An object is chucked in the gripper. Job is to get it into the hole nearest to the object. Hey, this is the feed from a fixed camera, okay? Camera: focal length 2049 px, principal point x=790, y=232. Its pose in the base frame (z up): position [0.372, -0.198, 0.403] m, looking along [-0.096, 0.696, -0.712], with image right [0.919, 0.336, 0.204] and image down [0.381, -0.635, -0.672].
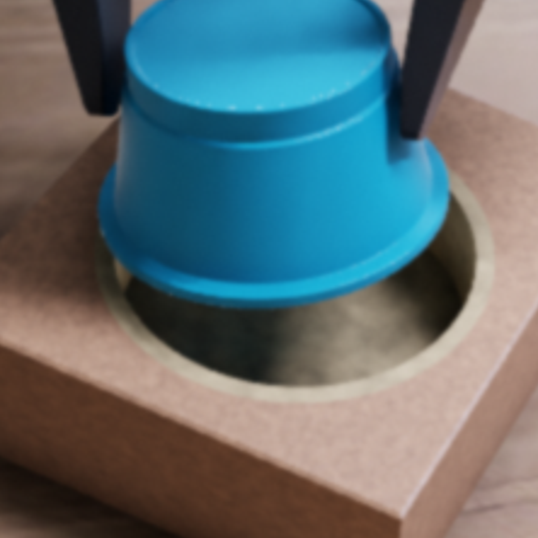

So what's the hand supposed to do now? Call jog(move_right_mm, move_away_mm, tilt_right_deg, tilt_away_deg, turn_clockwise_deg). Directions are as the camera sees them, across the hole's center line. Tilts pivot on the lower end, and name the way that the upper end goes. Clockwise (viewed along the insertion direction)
jog(5.3, -7.1, 7, -10, 0)

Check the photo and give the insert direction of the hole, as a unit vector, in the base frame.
[0.00, 0.00, -1.00]

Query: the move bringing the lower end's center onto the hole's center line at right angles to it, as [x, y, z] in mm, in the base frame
[8.0, -3.8, 0.0]

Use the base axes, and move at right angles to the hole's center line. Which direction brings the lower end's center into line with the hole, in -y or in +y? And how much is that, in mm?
-y, 4 mm

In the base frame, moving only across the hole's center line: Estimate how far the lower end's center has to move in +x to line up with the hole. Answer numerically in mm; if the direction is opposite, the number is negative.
8

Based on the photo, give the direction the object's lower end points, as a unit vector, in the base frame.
[0.18, -0.09, -0.98]

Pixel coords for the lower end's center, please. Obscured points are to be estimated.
x=277, y=199

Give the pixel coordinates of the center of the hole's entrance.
x=299, y=248

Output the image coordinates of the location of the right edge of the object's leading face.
x=449, y=192

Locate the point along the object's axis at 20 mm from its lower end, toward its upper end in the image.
x=269, y=125

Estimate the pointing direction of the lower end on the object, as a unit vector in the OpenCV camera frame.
[-0.07, 0.79, 0.61]

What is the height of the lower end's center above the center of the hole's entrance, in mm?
8 mm

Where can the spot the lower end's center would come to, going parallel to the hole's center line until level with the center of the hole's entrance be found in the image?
x=276, y=224
